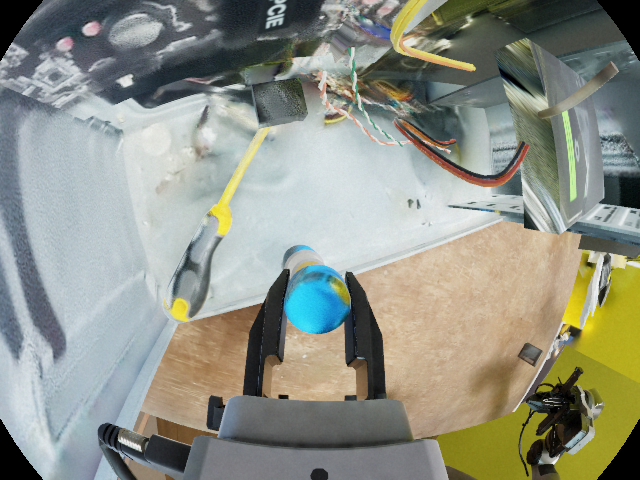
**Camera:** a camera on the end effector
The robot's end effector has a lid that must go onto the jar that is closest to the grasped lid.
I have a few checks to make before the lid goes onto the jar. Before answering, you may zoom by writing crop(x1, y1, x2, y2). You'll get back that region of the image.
crop(250, 220, 370, 340)
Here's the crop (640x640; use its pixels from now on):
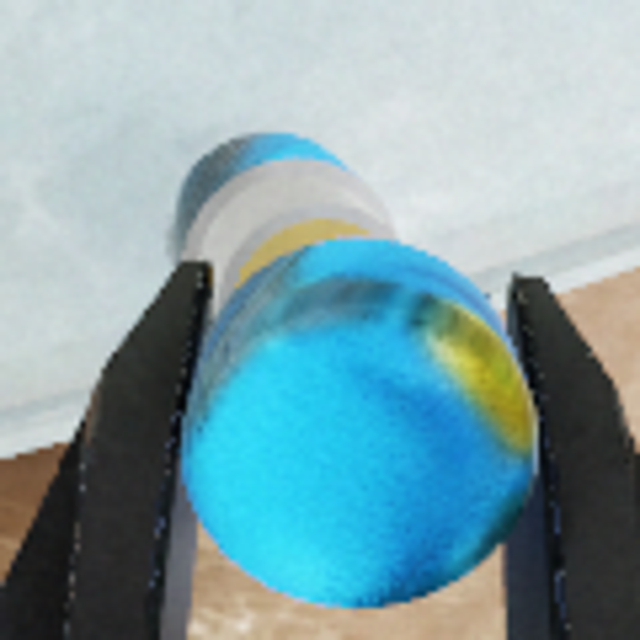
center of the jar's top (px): (319, 304)
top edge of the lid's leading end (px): (356, 234)
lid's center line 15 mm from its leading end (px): (360, 448)
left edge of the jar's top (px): (216, 312)
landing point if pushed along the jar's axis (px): (287, 286)
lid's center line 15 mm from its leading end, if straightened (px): (397, 446)
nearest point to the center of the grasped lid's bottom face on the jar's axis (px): (396, 408)
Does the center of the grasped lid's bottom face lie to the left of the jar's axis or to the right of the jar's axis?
left
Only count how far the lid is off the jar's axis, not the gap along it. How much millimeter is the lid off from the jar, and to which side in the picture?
4.3 mm to the left
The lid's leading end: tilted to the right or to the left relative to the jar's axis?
right
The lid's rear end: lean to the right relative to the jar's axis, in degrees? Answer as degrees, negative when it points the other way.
-14
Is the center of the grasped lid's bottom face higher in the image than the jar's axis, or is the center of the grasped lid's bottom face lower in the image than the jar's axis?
higher
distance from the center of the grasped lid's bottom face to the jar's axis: 5.1 mm
